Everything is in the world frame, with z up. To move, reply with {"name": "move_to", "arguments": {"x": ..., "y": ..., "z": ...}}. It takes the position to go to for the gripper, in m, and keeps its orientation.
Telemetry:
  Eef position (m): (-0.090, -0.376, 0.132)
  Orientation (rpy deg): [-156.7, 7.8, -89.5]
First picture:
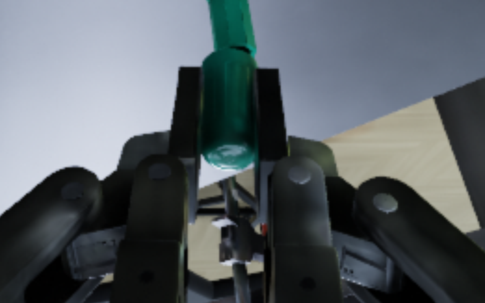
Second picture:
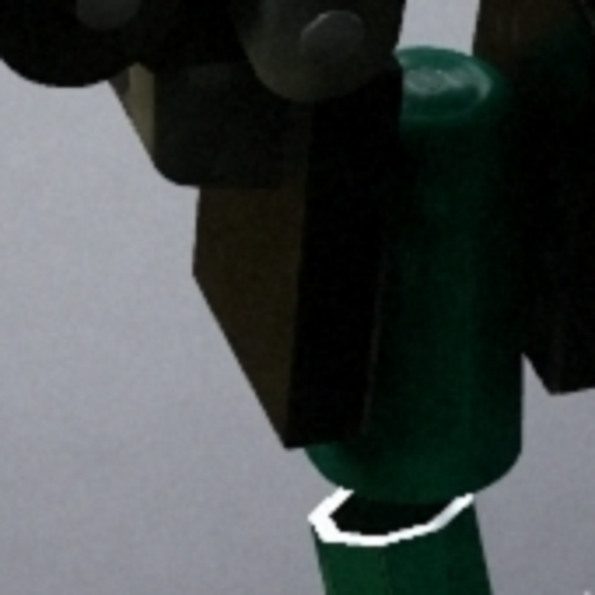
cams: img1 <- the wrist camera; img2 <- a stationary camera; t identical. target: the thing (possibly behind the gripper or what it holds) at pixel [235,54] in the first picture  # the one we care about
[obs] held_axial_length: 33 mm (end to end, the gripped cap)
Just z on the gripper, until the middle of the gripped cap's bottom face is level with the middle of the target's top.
{"name": "move_to", "arguments": {"x": -0.090, "y": -0.376, "z": 0.127}}
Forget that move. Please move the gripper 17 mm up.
{"name": "move_to", "arguments": {"x": -0.090, "y": -0.376, "z": 0.149}}
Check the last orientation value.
[-156.7, 7.8, -89.5]
